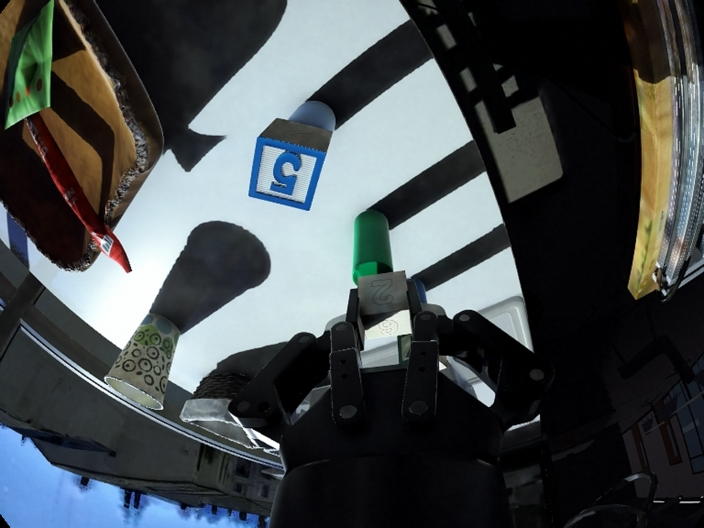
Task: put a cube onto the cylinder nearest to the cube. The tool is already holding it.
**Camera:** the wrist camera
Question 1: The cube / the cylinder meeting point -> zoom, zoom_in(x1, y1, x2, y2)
zoom_in(350, 230, 460, 340)
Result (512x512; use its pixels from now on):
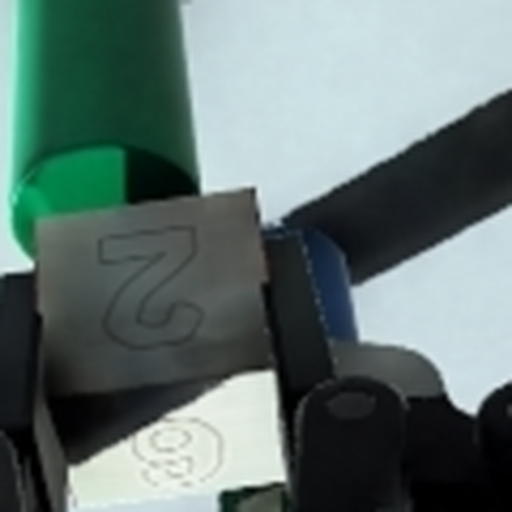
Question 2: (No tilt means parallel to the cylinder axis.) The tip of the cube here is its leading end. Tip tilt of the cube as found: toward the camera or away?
As found, the tip is tilted 5° toward the camera.
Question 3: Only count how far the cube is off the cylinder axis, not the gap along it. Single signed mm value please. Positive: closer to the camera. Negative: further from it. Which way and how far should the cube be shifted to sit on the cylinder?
2
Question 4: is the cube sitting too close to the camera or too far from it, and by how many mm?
too far from the camera, 2 mm
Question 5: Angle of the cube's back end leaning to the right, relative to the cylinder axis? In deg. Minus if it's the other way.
+2
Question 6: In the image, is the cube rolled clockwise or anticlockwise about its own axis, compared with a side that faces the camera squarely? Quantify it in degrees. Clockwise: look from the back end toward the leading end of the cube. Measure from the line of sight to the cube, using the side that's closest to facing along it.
4 degrees anticlockwise
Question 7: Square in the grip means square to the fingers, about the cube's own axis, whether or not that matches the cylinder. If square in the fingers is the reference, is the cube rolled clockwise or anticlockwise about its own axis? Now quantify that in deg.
0 degrees
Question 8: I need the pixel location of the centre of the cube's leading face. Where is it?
(156, 263)
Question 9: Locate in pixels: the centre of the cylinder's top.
(106, 219)
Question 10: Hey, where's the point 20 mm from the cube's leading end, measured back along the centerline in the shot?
(166, 380)
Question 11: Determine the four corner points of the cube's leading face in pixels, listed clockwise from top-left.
(29, 214), (254, 180), (269, 307), (69, 336)
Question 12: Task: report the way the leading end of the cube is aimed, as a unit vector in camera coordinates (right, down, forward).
[-0.01, -0.73, 0.68]
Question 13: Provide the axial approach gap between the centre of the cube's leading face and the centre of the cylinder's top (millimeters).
7
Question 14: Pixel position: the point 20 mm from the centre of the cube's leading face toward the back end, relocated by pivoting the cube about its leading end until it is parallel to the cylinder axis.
(162, 372)
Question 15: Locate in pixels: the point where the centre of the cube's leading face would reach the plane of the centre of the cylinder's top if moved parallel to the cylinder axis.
(153, 228)
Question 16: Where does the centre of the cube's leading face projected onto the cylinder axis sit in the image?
(107, 254)
